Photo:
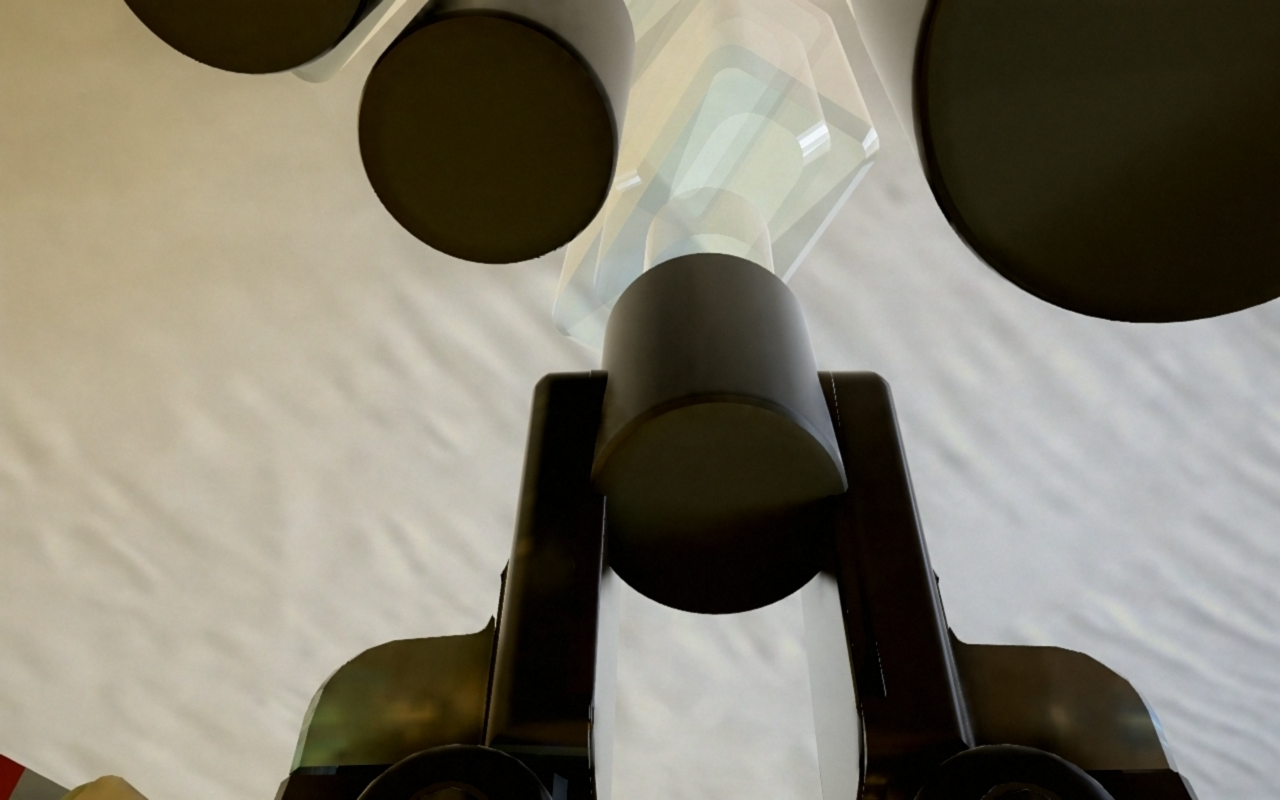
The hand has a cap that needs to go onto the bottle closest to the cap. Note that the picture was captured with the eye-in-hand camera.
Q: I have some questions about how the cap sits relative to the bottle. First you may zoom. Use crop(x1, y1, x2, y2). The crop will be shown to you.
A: crop(420, 210, 870, 660)
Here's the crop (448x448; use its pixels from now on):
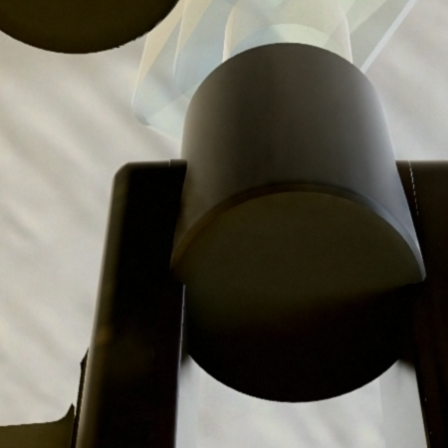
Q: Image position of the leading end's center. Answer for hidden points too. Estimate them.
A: [285, 138]
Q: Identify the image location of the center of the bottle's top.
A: [287, 86]
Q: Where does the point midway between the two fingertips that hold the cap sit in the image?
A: [288, 242]
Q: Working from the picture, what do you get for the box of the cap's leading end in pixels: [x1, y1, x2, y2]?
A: [183, 42, 387, 226]
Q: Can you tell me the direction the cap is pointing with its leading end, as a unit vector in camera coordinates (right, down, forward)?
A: [0.02, -0.48, 0.88]
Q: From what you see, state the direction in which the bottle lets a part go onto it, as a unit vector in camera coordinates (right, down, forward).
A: [0.04, -0.52, 0.85]
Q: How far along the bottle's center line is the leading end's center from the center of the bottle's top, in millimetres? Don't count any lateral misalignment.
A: 1.4 mm
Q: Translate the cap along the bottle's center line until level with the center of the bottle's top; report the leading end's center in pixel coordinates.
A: [285, 131]
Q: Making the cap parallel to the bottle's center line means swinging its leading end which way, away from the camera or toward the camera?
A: Toward
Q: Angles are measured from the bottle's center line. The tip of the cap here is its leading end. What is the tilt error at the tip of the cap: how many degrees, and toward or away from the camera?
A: 2° away from the camera
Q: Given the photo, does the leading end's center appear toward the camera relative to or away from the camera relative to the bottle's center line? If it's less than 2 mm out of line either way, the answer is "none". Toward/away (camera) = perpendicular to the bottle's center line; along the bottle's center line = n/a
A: Away
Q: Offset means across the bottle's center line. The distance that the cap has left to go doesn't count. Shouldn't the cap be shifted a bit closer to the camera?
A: Yes
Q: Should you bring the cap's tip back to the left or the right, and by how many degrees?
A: The right, 2°
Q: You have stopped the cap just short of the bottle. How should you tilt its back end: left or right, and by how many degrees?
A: Left, 2°
